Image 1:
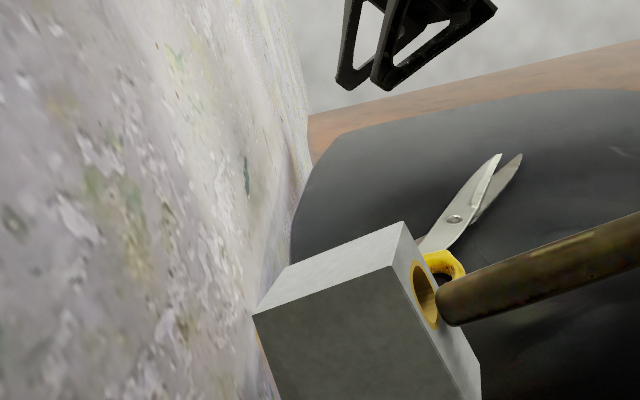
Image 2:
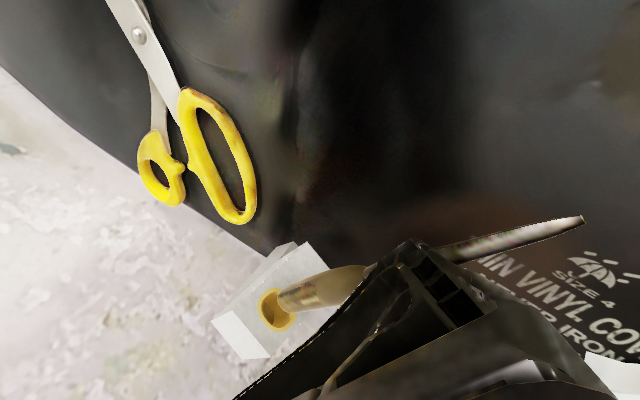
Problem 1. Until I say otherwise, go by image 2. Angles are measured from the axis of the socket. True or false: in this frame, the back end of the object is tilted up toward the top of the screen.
False
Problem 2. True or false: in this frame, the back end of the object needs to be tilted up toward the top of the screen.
True
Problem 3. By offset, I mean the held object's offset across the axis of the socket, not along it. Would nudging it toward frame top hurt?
Yes
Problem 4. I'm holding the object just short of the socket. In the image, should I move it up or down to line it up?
down
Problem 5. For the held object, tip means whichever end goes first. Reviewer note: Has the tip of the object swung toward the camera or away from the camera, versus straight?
The tip has swung 2° away from the camera.
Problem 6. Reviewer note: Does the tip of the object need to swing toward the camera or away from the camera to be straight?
The tip needs to swing 2° toward the camera.
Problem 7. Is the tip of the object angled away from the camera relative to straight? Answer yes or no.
yes
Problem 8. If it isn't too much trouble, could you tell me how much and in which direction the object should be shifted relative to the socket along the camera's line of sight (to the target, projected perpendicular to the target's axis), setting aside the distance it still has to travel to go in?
5.3 mm toward the camera
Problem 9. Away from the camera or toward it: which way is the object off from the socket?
away
